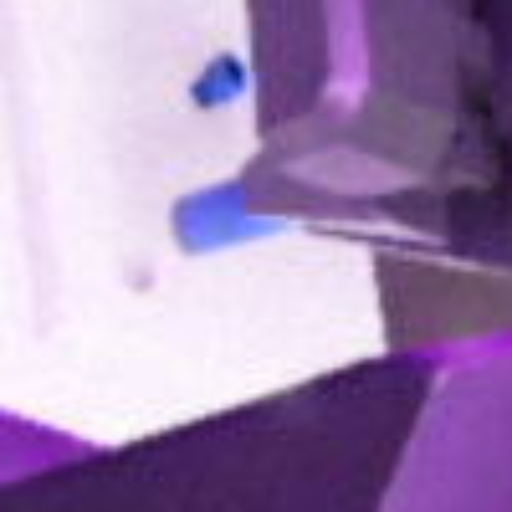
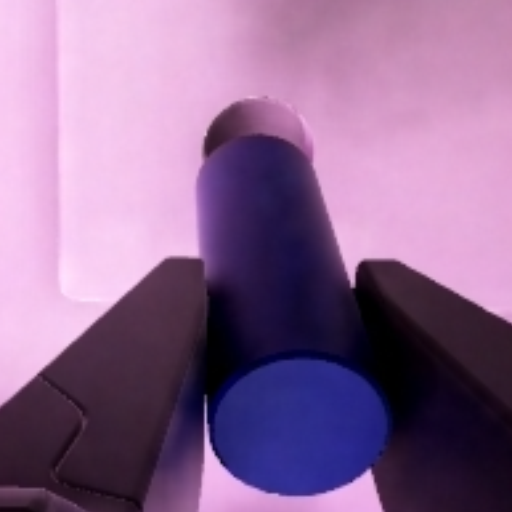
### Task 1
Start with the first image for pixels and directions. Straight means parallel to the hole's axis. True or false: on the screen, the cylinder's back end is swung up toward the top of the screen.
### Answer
False
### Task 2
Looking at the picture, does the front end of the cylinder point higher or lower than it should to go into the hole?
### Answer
higher
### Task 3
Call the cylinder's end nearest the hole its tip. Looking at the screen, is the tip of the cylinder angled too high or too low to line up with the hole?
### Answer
Too high
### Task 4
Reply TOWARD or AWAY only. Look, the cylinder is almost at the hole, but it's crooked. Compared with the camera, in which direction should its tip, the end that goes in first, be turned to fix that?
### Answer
TOWARD
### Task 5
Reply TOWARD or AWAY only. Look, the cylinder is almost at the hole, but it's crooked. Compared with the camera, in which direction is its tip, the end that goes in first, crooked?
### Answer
AWAY
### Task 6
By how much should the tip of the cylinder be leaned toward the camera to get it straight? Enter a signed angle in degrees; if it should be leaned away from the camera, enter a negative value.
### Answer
6.2°
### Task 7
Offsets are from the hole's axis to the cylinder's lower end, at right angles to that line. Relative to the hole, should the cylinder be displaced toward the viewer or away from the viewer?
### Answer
Away from the viewer
